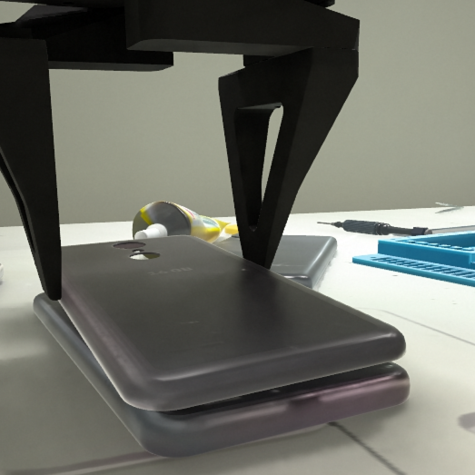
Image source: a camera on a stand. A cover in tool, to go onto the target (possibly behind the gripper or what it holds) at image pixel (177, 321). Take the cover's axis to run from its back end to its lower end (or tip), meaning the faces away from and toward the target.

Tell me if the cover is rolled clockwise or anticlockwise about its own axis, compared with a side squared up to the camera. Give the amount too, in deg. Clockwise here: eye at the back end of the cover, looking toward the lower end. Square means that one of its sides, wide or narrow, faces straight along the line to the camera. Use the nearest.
anticlockwise, 20°
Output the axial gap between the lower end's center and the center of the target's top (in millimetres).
9.2 mm
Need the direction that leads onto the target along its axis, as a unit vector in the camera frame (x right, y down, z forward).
[0.01, 0.99, 0.12]
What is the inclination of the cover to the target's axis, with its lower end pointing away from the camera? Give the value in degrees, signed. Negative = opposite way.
5
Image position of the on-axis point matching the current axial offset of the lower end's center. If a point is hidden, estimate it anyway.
[177, 293]
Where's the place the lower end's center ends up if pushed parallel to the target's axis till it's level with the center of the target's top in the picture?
[177, 321]
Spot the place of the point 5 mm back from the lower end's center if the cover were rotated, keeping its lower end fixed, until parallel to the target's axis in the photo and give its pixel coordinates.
[176, 279]
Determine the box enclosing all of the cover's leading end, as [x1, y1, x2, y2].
[31, 242, 423, 420]
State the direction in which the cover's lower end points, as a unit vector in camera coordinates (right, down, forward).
[0.01, 0.98, 0.20]
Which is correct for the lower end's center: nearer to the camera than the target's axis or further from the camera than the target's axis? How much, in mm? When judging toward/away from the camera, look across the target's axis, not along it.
nearer, 0.8 mm
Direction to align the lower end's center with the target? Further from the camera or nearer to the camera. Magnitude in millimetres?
further, 0.8 mm
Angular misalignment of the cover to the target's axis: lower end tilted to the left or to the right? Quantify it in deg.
right, 1°
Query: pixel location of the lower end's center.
[176, 294]
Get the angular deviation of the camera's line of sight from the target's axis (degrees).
75°
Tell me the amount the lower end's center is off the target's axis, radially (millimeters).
0.8 mm
